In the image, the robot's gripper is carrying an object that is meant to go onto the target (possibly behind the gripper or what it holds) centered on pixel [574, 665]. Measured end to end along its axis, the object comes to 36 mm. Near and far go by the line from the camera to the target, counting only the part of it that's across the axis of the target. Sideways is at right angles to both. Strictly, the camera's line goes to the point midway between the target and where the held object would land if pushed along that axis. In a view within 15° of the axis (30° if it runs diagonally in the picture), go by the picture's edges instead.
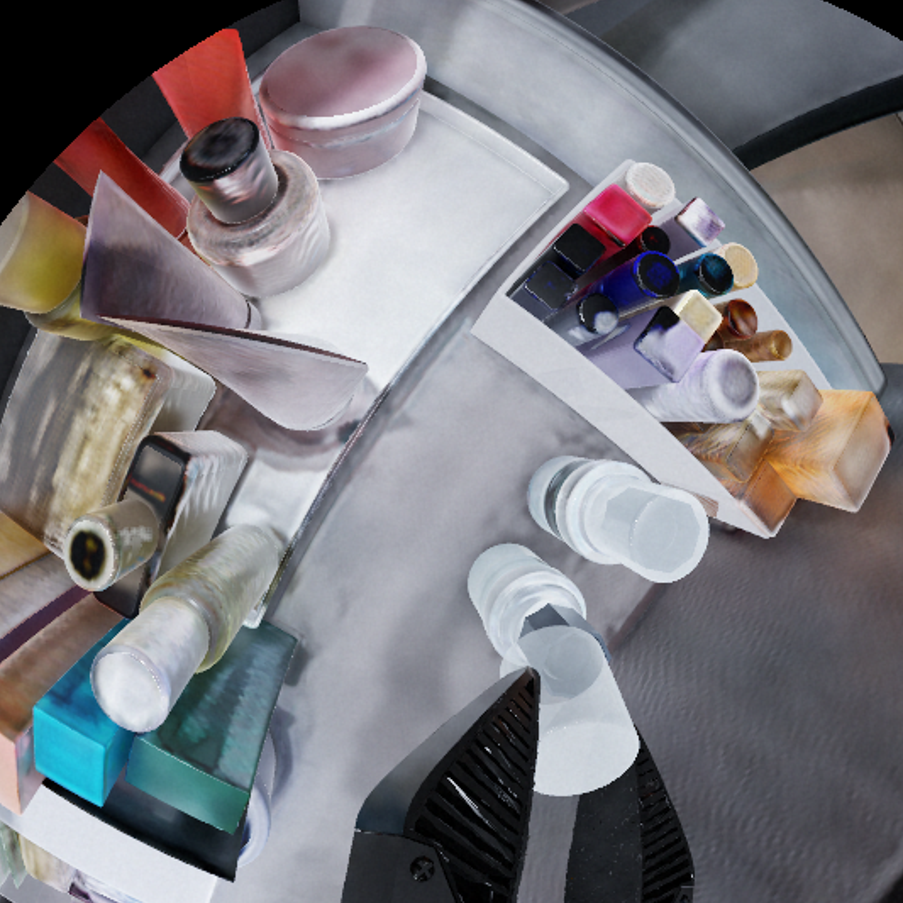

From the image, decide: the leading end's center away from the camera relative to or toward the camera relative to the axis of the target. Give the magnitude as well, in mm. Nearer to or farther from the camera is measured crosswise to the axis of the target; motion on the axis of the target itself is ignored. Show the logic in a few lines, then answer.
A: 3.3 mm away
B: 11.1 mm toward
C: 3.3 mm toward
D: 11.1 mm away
Leading end at (552, 668), target at (574, 665)
Gap along the axis ≈ 9.5 mm
Pushed straight on, it lands at (542, 654)
Its miss has a component of 28.4 px toward the camera
Scale that way ≈ 2.55 px/mm
Offset = 28.4 / 2.55 = 11.1 mm
So: B

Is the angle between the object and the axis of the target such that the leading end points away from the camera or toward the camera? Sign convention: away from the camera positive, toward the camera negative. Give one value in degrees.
-7

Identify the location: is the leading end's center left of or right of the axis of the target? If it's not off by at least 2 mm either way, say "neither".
left

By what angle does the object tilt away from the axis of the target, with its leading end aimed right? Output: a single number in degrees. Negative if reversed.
+14

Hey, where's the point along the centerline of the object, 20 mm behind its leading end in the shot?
(566, 716)

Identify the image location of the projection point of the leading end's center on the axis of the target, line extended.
(586, 679)
